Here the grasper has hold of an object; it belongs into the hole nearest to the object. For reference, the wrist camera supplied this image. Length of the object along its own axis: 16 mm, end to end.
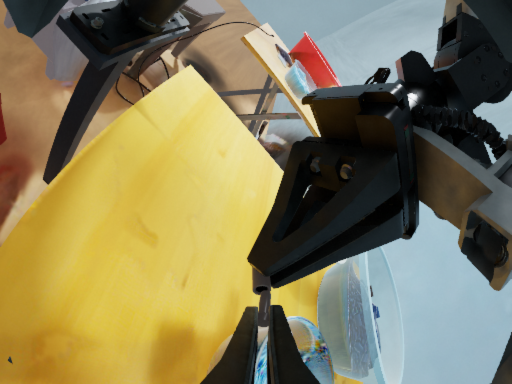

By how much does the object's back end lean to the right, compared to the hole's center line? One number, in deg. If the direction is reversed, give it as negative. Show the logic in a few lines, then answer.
Leading end at (265, 293)
10 mm back along its center line: (264, 311)
If it were straight, that would be at (266, 311)
The difference has a component of 2.5 px to the left
At about 2.37 px/mm, that's 2.5 / 2.37 = 1.1 mm
Its back end leans asin(1.1 / 10) = 6° that way, so its leading end points to the right
Final answer: -6
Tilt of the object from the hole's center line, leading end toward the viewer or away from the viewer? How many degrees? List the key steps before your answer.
Leading end at (265, 293)
10 mm back along its center line: (264, 311)
If it were straight, that would be at (266, 311)
The difference has a component of 0.3 px toward the viewer
At about 1.18 px/mm, that's 0.3 / 1.18 = 0.3 mm
Its back end leans asin(0.3 / 10) = 2° that way, so its leading end points away from the viewer
Final answer: 2° away
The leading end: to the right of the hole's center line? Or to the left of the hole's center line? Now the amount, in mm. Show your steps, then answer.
Leading end at (265, 293), hole at (261, 290)
Gap along the axis ≈ 1.9 mm
Pushed straight in, it lands at (265, 290)
Its miss has a component of 3.9 px to the right
Scale that way ≈ 2.21 px/mm
Offset = 3.9 / 2.21 = 1.8 mm
Final answer: 1.8 mm right
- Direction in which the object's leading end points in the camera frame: [0.10, -0.49, 0.87]
